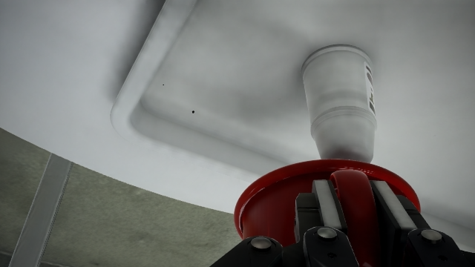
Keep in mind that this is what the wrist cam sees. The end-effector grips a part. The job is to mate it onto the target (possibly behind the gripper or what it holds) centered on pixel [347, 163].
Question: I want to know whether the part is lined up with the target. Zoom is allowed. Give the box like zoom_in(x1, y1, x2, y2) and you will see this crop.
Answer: zoom_in(190, 27, 430, 267)
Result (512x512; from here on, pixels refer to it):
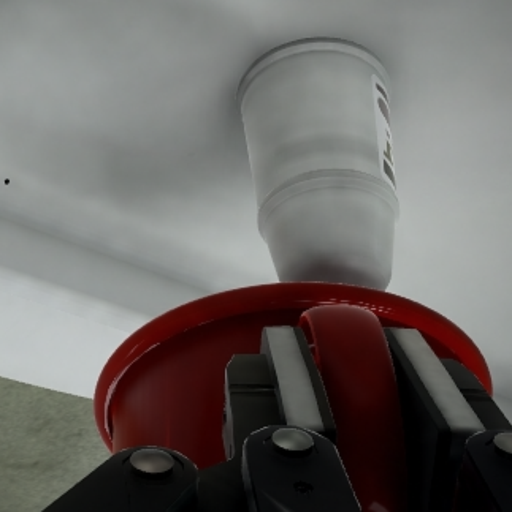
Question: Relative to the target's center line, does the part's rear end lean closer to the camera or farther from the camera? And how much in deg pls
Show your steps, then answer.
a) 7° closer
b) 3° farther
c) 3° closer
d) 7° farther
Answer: Leading end at (285, 401)
10 mm back along its center line: (289, 437)
If it were straight, that would be at (288, 440)
The difference has a component of 2.3 px closer to the camera
At about 1.86 px/mm, that's 2.3 / 1.86 = 1.2 mm
Its rear end leans asin(1.2 / 10) = 7° that way, so its leading end points farther from the camera
Answer: a
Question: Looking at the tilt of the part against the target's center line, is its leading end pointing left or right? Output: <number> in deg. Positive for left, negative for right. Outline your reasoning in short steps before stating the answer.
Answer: Leading end at (285, 401)
10 mm back along its center line: (289, 437)
If it were straight, that would be at (288, 440)
The difference has a component of 1.7 px right
At about 4.38 px/mm, that's 1.7 / 4.38 = 0.4 mm
Its rear end leans asin(0.4 / 10) = 2° that way, so its leading end points left
Answer: 2
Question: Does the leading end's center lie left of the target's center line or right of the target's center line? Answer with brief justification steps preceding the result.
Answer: Leading end at (285, 401), target at (336, 292)
Gap along the axis ≈ 30.5 mm
Pushed straight on, it lands at (278, 295)
Its miss has a component of 58.5 px left
Scale that way ≈ 3.97 px/mm
Offset = 58.5 / 3.97 = 14.7 mm
Answer: Left
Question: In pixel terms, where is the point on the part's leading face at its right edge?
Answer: (485, 385)
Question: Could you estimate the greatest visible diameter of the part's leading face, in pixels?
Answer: 391
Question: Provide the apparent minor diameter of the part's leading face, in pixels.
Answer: 218
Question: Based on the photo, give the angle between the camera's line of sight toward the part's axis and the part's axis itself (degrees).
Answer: 56
